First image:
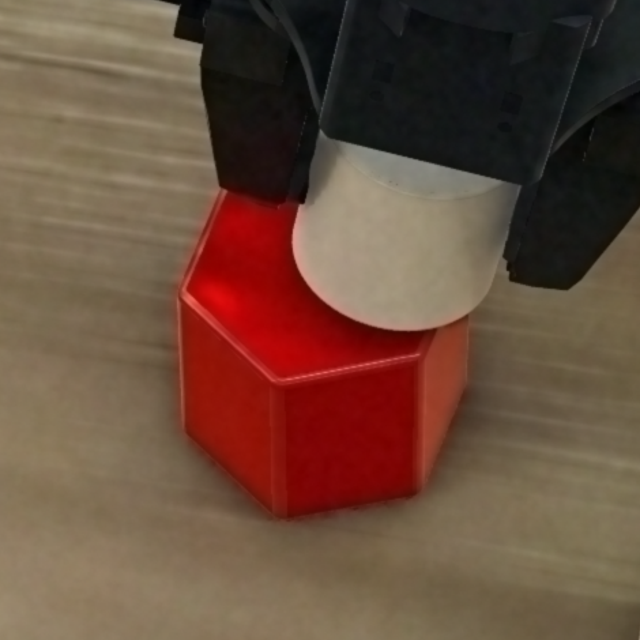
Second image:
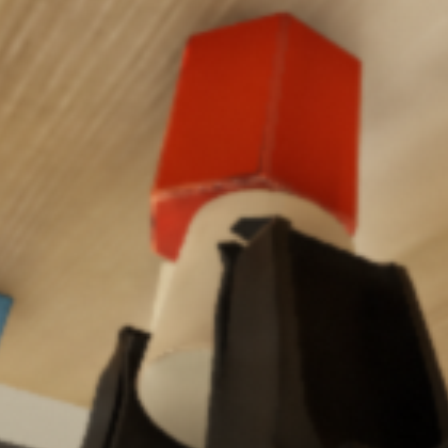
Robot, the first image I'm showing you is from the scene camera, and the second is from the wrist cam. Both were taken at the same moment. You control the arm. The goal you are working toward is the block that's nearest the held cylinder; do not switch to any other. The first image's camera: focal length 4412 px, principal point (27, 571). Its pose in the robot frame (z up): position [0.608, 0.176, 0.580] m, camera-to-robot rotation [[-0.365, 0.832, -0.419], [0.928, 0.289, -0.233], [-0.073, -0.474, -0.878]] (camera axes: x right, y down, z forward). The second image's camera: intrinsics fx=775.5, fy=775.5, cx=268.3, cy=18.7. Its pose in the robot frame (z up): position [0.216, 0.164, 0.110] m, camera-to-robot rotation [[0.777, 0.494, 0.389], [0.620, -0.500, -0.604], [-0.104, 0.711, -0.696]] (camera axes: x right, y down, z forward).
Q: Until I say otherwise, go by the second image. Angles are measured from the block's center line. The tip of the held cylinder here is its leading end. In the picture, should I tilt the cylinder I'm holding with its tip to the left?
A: Yes
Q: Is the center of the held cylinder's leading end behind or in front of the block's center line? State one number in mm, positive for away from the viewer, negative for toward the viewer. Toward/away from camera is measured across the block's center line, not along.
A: -9.1
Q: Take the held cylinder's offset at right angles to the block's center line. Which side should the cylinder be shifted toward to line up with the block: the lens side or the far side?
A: the far side
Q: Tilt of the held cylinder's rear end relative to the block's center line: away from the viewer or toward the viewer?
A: toward
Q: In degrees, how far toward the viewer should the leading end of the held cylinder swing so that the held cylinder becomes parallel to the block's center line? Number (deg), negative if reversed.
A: +12
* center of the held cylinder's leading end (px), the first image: (393, 253)
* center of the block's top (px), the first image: (324, 265)
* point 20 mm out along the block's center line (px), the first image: (322, 188)
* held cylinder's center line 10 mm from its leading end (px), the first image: (405, 207)
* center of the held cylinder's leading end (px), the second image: (271, 249)
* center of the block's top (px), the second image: (248, 241)
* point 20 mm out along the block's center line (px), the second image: (233, 350)
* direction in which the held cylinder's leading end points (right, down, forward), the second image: [0.18, -0.54, 0.82]
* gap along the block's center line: 5.8 mm
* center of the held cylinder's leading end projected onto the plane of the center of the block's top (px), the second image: (275, 219)
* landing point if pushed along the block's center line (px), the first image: (393, 274)
